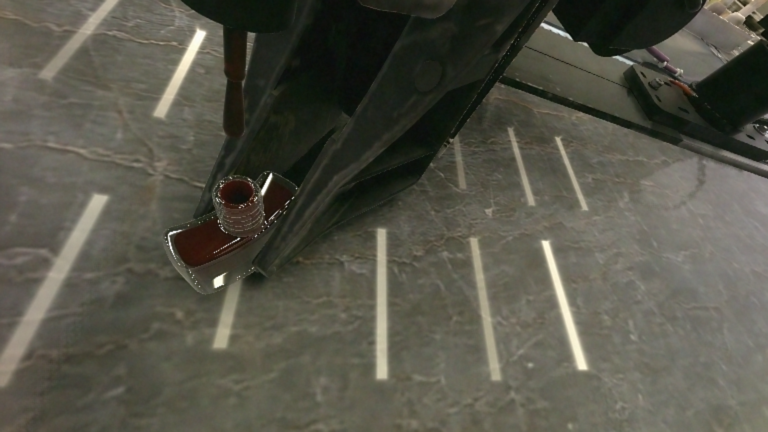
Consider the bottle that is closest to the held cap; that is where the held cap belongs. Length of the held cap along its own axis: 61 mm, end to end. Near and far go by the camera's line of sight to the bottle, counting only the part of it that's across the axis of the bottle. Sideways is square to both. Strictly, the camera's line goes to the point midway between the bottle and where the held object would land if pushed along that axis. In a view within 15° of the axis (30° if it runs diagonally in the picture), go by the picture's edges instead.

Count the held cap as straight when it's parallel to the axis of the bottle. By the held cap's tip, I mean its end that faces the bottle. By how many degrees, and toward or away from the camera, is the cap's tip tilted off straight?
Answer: 2 degrees, toward the camera.
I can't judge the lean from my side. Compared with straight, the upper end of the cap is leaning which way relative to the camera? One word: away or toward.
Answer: away
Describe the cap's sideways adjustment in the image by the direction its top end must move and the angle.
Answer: Left, 7°
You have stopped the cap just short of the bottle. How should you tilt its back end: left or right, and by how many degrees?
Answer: Left, 7°
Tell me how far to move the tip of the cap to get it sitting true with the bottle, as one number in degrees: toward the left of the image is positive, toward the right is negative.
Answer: -7°
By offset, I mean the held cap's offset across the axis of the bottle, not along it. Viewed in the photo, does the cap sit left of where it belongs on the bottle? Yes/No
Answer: No
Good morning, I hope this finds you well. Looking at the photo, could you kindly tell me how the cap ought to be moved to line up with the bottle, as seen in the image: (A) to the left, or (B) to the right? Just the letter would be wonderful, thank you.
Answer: A
